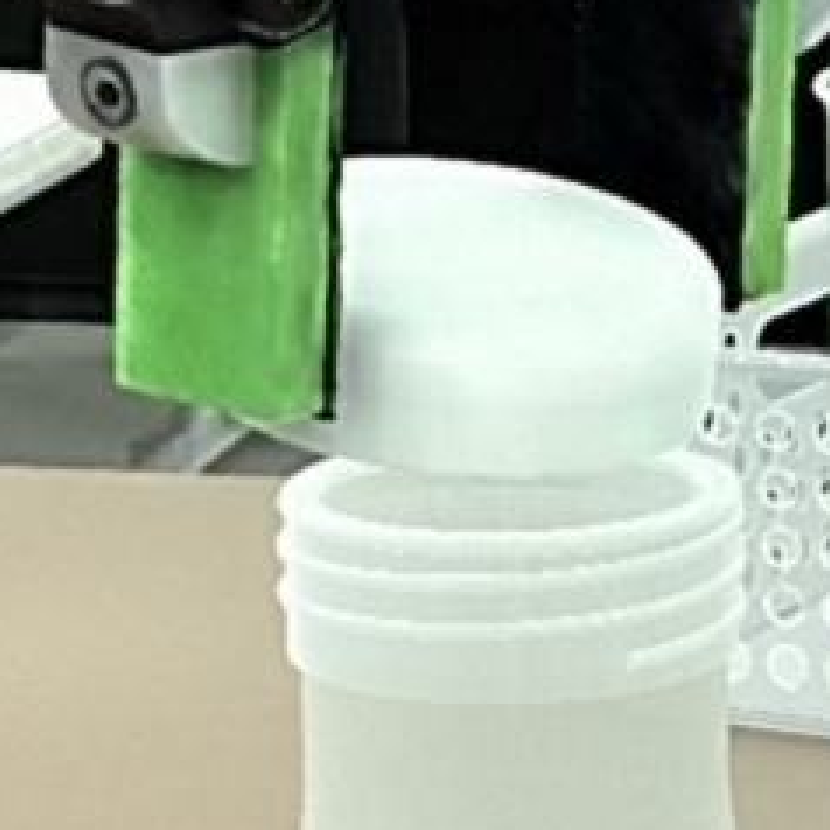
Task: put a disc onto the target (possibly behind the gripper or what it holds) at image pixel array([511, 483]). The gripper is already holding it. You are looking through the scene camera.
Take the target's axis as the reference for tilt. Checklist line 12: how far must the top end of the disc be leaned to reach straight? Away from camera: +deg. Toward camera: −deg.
9°
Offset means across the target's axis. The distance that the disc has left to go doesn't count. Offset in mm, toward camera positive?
-11 mm
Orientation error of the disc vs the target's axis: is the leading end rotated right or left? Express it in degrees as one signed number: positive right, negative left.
-7
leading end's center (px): (444, 379)
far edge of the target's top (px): (508, 431)
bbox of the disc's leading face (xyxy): [178, 283, 708, 483]
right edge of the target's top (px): (747, 478)
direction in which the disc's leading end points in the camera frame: [-0.11, 0.95, 0.30]
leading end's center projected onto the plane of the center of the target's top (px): (446, 460)
